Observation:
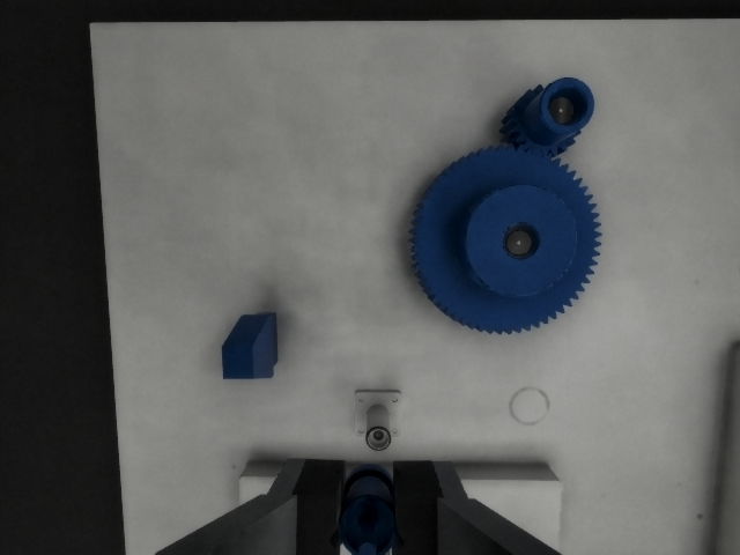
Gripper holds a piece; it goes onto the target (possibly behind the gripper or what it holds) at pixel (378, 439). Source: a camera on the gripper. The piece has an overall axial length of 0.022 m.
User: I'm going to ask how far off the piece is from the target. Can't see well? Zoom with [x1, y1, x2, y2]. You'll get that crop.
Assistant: [260, 375, 440, 555]
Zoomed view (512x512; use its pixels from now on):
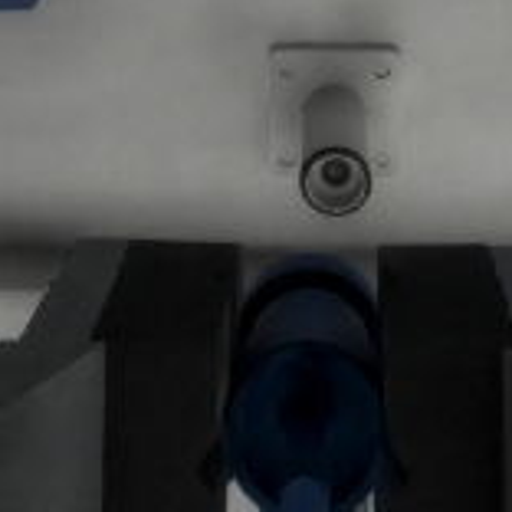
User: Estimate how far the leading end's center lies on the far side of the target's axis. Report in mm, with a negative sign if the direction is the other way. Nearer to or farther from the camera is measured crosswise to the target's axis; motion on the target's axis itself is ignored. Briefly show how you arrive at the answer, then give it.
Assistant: Leading end at x=310, y=330, target at x=336, y=183
Gap along the axis ≈ 17.3 mm
Pushed straight on, it lands at x=312, y=216
Its miss has a component of 32.6 px away from the camera
Scale that way ≈ 8.26 px/mm
Offset = 32.6 / 8.26 = 3.9 mm
=> 3.9
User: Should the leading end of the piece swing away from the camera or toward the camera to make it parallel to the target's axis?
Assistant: toward
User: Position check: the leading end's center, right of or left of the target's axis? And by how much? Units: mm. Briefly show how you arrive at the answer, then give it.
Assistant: Leading end at x=310, y=330, target at x=336, y=183
Gap along the axis ≈ 17.3 mm
Pushed straight on, it lands at x=312, y=216
Its miss has a component of 23.1 px left
Scale that way ≈ 8.69 px/mm
Offset = 23.1 / 8.69 = 2.7 mm
=> left, 2.7 mm
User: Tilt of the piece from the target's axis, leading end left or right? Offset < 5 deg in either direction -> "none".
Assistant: none
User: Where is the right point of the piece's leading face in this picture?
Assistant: x=386, y=331
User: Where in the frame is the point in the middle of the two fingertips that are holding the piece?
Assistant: x=310, y=314
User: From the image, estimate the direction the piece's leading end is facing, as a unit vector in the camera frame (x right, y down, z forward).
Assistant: [0.02, 0.13, 0.99]
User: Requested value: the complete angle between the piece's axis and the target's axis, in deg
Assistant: 13 deg
